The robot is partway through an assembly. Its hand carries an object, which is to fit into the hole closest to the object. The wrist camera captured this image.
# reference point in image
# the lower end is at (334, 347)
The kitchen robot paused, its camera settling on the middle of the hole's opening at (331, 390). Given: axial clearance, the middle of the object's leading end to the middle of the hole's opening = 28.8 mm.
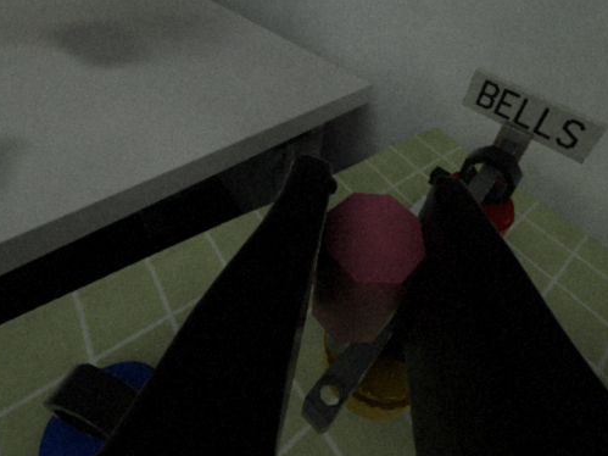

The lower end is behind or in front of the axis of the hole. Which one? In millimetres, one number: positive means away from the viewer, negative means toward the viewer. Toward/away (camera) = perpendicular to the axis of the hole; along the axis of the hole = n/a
-2.0

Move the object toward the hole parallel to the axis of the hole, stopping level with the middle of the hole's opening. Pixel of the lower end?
(320, 394)

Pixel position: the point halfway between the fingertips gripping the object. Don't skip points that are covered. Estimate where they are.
(371, 202)

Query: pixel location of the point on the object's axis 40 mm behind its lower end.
(366, 260)

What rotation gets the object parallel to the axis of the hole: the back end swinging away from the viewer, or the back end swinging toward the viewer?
away

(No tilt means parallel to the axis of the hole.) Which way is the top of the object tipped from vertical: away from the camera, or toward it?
toward

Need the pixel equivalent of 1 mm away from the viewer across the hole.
4.2
